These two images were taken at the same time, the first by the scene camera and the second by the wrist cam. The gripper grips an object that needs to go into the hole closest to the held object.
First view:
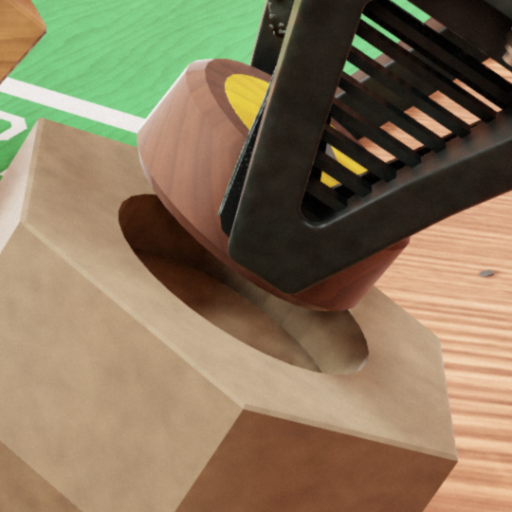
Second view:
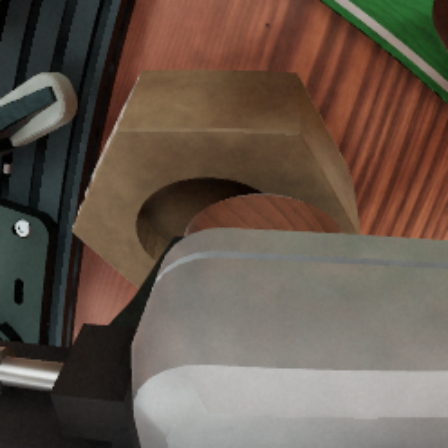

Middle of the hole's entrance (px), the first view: [244, 282]
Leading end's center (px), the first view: [241, 223]
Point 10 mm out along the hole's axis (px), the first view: [273, 238]
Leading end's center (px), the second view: [264, 240]
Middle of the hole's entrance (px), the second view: [212, 236]
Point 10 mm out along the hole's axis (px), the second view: [210, 259]
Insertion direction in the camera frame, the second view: [0.01, -0.80, 0.61]
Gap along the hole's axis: 3.4 mm
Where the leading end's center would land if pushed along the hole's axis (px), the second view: [264, 232]
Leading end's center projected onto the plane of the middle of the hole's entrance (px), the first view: [232, 238]

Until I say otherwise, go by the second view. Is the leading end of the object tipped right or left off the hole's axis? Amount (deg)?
Right, 1°

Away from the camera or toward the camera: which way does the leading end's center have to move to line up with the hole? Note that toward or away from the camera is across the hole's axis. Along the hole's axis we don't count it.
Away

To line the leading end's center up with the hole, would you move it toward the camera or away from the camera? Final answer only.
Away

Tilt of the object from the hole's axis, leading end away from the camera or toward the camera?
Toward

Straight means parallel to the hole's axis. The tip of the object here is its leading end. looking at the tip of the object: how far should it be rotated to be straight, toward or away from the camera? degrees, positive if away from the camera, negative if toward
+6°

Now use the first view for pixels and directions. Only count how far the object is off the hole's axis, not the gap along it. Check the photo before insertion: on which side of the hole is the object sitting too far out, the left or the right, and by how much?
The left, 6.3 mm
